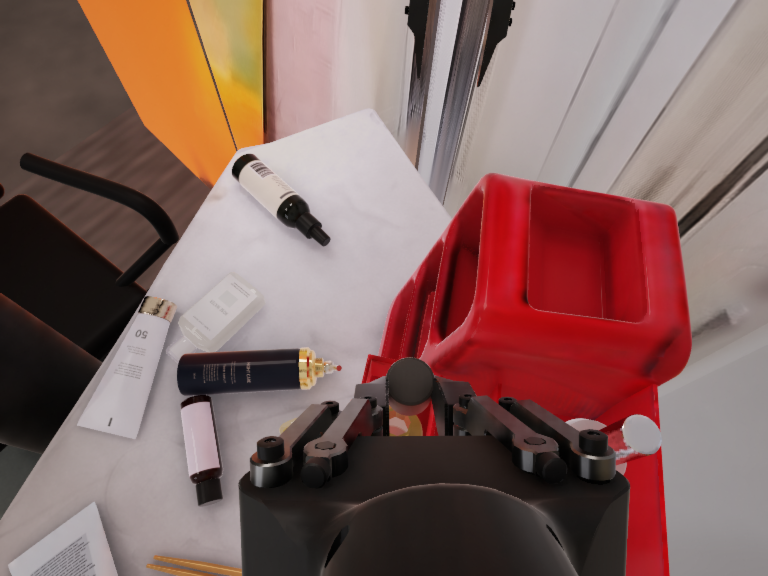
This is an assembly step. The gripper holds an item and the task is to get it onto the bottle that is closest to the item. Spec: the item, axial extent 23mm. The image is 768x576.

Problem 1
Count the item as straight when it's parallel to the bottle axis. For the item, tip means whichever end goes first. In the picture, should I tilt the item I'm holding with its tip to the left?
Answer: Yes
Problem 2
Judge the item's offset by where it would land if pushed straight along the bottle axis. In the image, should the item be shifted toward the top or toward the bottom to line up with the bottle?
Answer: Toward the bottom
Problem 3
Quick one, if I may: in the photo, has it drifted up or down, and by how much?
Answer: Up, 6.0 mm
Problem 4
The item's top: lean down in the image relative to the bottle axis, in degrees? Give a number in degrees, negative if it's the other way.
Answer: 1.8
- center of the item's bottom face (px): [408, 393]
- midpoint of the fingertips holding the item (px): [408, 381]
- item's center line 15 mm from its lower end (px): [409, 385]
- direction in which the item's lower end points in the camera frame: [0.01, 0.44, 0.90]
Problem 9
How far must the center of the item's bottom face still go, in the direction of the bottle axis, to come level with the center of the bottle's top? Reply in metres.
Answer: Can't tell exactly from nearly end-on: roughly 0.0180 to 0.0460 m. A side view would help.
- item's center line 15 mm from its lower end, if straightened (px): [411, 384]
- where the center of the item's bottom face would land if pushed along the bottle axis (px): [403, 411]
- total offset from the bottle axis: 0.0070 m
